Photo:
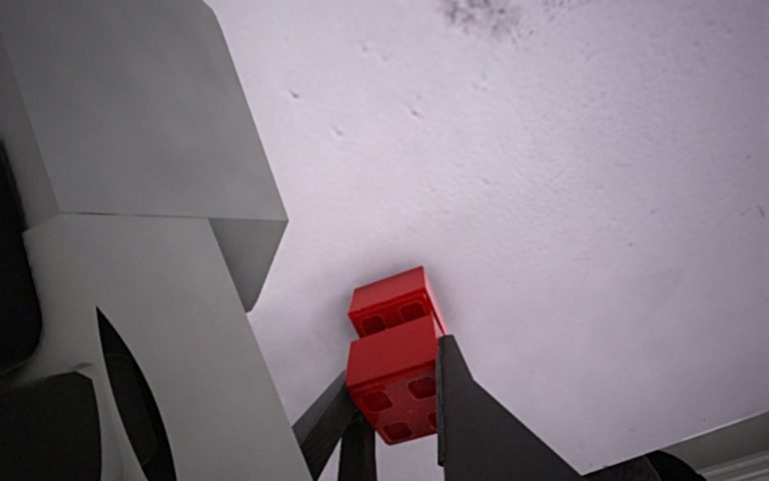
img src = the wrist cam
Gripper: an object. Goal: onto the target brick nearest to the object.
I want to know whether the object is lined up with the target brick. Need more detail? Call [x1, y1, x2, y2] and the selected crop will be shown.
[320, 260, 520, 460]
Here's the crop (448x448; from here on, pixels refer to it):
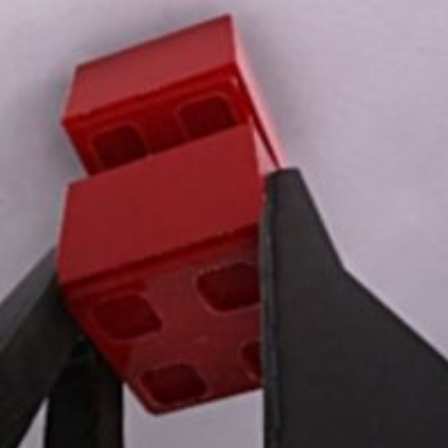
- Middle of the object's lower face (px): (196, 220)
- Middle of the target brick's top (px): (180, 173)
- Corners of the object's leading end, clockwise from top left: (64, 184), (251, 120), (322, 255), (150, 306)
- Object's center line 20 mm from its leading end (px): (201, 331)
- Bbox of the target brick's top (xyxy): [67, 75, 291, 262]
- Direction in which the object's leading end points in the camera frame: [0.03, -0.48, 0.88]
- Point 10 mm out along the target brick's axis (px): (180, 212)
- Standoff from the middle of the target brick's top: 6.7 mm
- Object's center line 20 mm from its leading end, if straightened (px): (198, 316)
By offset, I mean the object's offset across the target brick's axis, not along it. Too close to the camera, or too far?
Too far.
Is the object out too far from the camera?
Yes
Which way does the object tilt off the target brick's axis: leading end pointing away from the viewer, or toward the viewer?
Toward
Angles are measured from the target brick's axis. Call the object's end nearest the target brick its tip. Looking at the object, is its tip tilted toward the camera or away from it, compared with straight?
toward
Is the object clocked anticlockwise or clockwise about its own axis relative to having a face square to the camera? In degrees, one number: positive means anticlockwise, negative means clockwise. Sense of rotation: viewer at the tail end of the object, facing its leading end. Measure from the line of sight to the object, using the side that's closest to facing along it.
+21.9
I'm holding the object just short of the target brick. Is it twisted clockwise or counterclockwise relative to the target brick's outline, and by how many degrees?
Counterclockwise, 3.0 degrees.
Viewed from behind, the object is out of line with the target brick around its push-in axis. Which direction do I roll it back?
Clockwise
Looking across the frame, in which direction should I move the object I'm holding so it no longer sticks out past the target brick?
To the left.
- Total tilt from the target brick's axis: 8.5 deg
